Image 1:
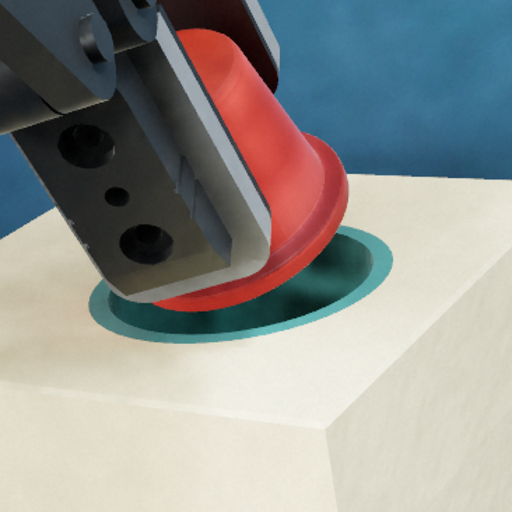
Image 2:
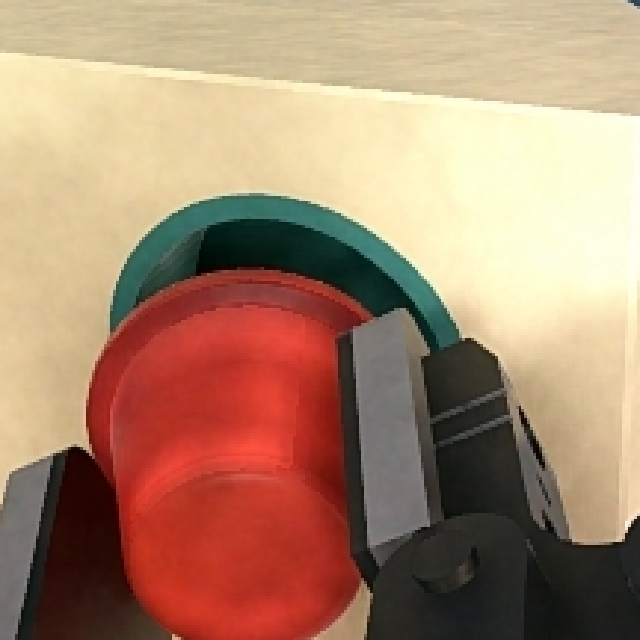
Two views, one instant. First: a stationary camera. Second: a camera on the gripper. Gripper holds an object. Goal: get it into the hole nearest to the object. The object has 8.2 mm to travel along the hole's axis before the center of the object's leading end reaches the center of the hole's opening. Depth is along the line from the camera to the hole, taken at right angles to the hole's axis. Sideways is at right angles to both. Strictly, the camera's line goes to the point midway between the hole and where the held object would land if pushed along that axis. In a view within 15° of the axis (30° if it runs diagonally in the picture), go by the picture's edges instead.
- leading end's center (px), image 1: (235, 222)
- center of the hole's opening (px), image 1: (240, 277)
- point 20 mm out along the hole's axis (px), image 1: (217, 142)
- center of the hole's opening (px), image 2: (286, 382)
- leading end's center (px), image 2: (251, 413)
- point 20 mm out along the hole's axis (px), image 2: (202, 476)
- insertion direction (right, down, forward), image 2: [0.42, -0.45, 0.79]
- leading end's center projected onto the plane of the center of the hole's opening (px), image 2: (284, 377)
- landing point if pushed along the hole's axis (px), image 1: (244, 277)
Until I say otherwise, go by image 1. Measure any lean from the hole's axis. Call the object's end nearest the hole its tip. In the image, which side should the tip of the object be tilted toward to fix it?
Left
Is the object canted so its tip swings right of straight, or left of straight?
Right
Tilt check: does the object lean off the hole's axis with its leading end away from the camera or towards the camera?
away
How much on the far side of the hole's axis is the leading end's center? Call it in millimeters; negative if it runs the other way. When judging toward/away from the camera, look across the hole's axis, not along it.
-0.2
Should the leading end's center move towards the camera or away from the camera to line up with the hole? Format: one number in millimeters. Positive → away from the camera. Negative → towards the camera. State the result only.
+0.2
